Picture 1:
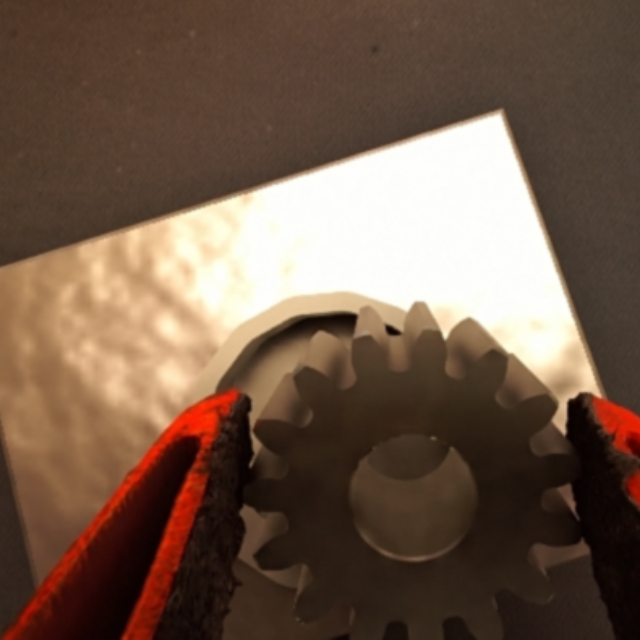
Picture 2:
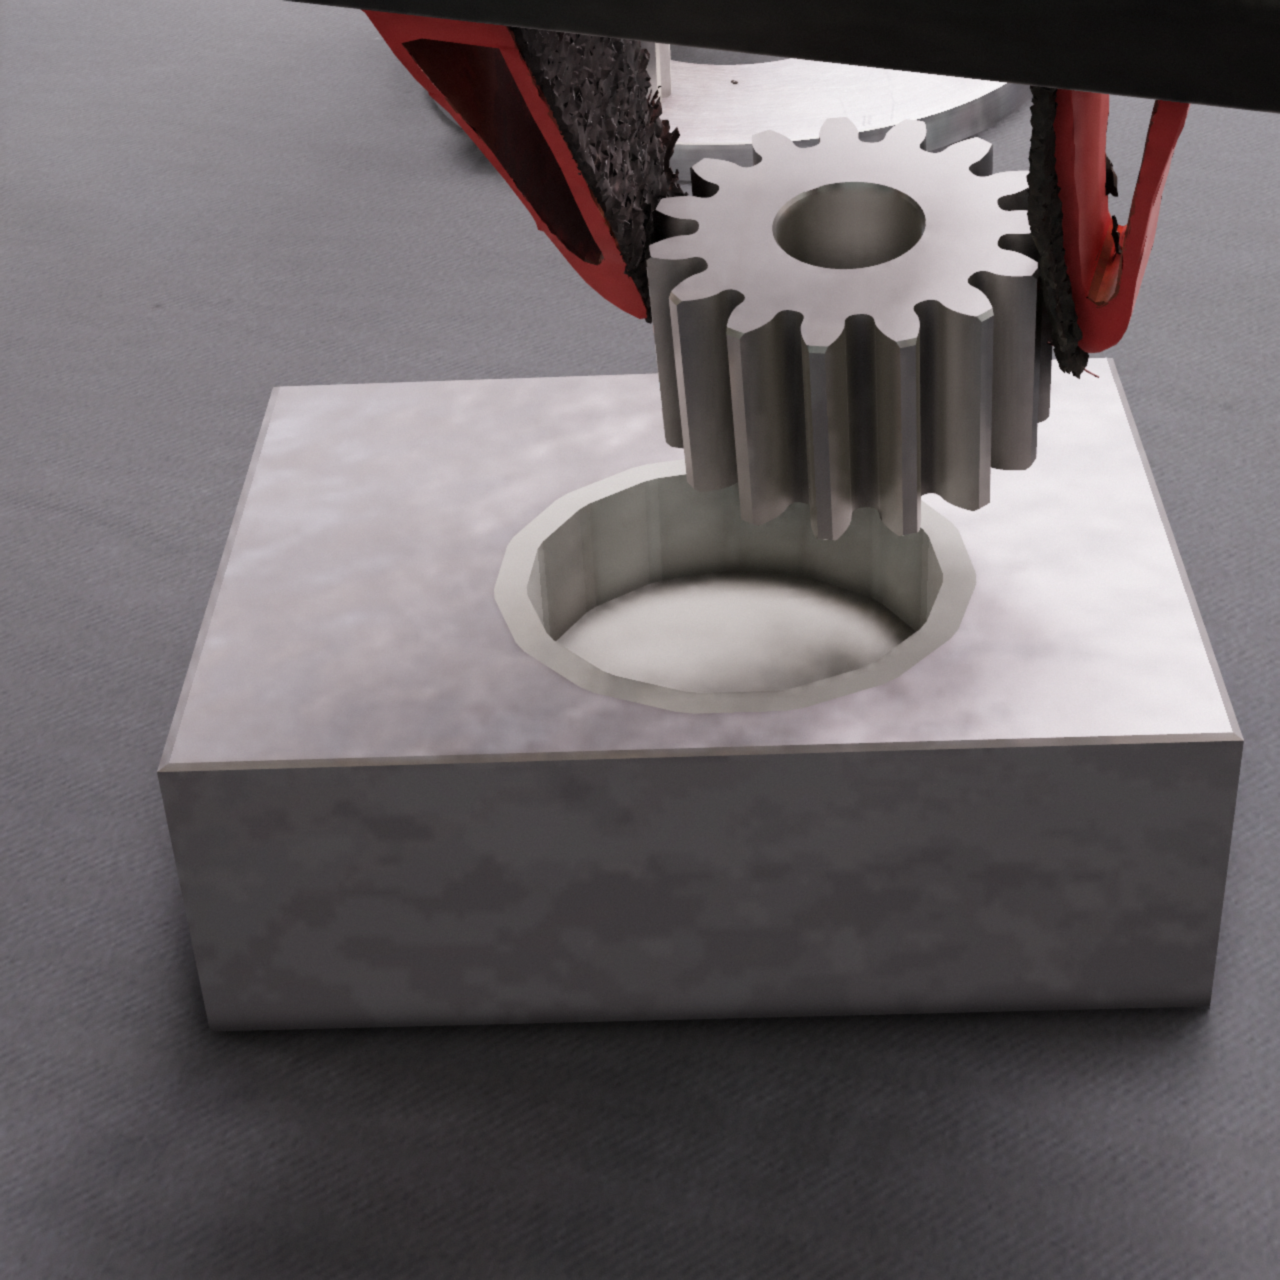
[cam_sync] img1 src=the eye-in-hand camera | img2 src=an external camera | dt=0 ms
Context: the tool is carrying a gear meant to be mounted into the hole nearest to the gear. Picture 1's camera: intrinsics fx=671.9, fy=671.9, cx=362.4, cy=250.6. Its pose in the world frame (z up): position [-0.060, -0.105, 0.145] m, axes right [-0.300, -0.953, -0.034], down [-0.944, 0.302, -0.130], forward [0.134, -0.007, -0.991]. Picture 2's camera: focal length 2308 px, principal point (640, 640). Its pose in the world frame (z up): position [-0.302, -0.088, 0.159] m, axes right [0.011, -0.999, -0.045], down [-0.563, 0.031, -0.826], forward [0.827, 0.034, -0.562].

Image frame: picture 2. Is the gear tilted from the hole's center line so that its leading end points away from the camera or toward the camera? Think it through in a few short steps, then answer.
If it were straight, the gear would be seen about 61° from end-on
It's seen about 51° from end-on
Its back end leans 61 - 51 = 10° toward the camera, so its leading end points away from the camera
So: away
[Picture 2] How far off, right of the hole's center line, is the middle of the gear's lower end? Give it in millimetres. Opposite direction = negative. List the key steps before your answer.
Leading end at (855, 415), hole at (733, 572)
Gap along the axis ≈ 20.5 mm
Pushed straight in, it lands at (853, 570)
Its miss has a component of 119.8 px right
Scale that way ≈ 8.62 px/mm
Offset = 119.8 / 8.62 = 13.9 mm
So: 13.9
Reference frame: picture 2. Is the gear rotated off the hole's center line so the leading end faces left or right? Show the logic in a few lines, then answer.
Leading end at (855, 415)
20 mm back along its center line: (850, 266)
If it were straight, that would be at (856, 249)
The difference has a component of 7.1 px left
At about 9.5 px/mm, that's 7.1 / 9.5 = 0.7 mm
Its back end leans asin(0.7 / 20) = 2° that way, so its leading end points right
So: right
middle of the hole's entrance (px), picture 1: (331, 438)
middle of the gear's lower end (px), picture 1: (404, 432)
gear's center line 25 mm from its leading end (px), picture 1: (412, 497)
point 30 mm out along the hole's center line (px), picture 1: (314, 468)
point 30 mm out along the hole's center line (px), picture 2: (727, 341)
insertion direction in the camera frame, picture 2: [0.04, 0.83, 0.56]
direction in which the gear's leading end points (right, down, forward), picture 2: [0.09, 0.72, 0.69]
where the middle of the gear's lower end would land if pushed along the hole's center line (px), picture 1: (401, 417)
